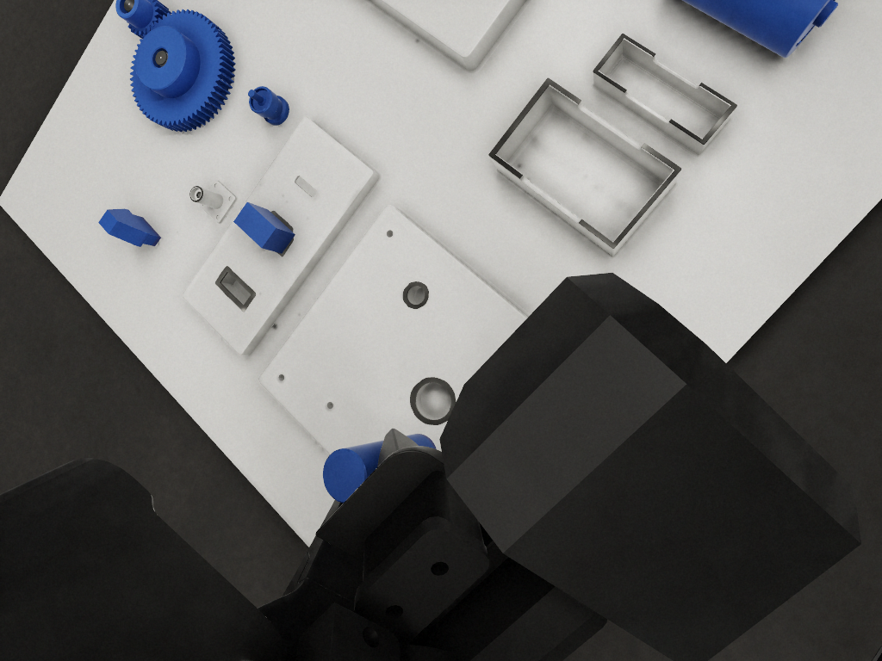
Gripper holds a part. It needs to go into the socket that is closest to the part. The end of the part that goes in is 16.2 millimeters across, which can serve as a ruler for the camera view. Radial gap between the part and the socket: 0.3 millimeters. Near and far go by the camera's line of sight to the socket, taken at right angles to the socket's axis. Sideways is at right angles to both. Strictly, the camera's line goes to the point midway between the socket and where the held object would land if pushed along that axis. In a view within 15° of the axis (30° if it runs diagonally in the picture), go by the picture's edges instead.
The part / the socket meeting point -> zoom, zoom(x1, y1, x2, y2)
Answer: zoom(290, 340, 480, 530)
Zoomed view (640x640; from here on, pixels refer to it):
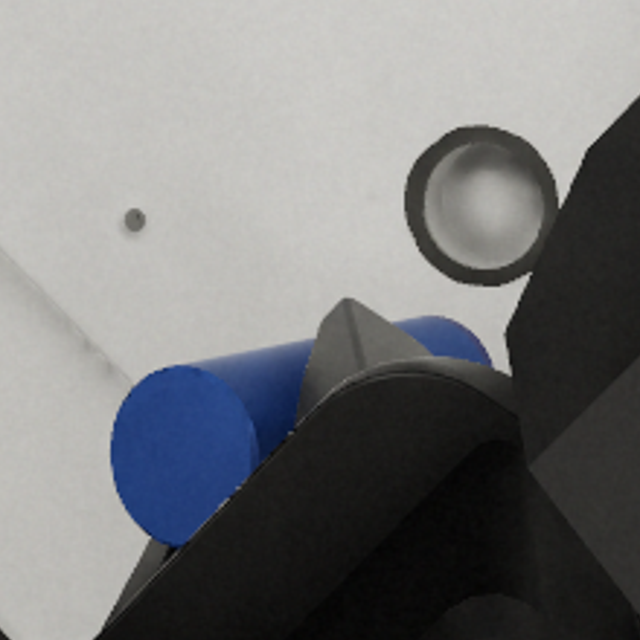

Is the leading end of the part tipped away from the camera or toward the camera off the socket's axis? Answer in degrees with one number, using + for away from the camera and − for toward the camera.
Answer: -5

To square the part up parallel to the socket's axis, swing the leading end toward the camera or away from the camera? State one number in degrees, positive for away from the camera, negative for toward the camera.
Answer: 5

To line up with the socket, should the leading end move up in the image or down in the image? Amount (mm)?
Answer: 17.6 mm up

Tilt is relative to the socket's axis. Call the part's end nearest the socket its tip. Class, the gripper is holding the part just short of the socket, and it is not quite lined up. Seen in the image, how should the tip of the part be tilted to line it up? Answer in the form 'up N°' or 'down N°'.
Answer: up 7°
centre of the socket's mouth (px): (482, 206)
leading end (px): (435, 386)
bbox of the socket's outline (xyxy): [422, 142, 543, 269]
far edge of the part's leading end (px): (379, 412)
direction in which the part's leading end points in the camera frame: [0.43, 0.08, 0.90]
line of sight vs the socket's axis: 19 degrees
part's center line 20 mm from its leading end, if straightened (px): (369, 425)
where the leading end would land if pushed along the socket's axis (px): (527, 330)
